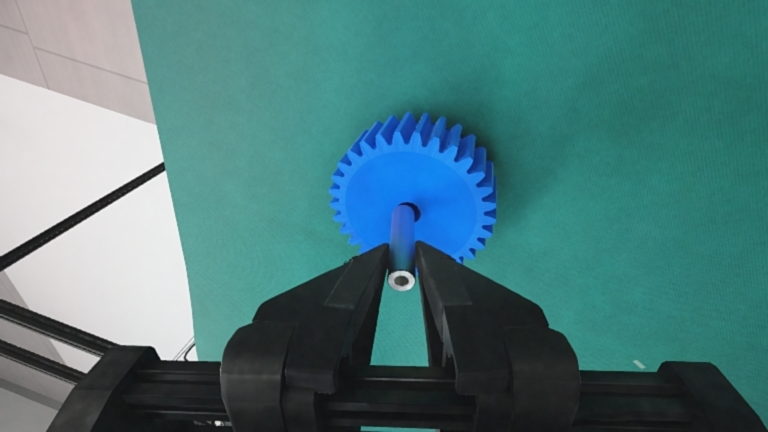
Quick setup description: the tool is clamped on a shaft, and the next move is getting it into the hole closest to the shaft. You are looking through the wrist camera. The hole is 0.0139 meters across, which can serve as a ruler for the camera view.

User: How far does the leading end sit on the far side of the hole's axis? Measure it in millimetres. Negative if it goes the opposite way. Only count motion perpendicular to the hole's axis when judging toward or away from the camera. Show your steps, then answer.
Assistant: Leading end at [403, 214], hole at [408, 213]
Gap along the axis ≈ 9.3 mm
Pushed straight in, it lands at [406, 205]
Its miss has a component of 7.1 px toward the camera
Scale that way ≈ 1.43 px/mm
Offset = 7.1 / 1.43 = 5.0 mm
Answer: -5.0

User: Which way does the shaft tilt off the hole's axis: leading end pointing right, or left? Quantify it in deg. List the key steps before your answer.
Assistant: Leading end at [403, 214]
50 mm back along its center line: [401, 275]
If it were straight, that would be at [379, 277]
The difference has a component of 19.7 px right
At about 2.32 px/mm, that's 19.7 / 2.32 = 8.5 mm
Its rear end leans asin(8.5 / 50) = 10° that way, so its leading end points left
Answer: Left, 10°

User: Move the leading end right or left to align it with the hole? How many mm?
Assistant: Right, 2.4 mm

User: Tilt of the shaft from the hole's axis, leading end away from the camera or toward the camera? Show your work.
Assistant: Leading end at [403, 214]
50 mm back along its center line: [401, 275]
If it were straight, that would be at [379, 277]
The difference has a component of 7.7 px toward the camera
At about 1.62 px/mm, that's 7.7 / 1.62 = 4.8 mm
Its rear end leans asin(4.8 / 50) = 6° that way, so its leading end points away from the camera
Answer: Away

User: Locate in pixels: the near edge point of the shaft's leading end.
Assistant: [406, 204]

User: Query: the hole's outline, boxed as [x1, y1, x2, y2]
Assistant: [396, 202, 420, 222]

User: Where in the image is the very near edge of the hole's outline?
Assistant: [411, 203]

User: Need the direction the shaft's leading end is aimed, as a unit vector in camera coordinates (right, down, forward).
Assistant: [0.06, -0.53, 0.84]

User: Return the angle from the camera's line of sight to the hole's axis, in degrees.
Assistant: 36°

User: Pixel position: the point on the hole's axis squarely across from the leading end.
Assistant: [404, 222]

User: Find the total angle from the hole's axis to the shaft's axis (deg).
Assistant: 11°
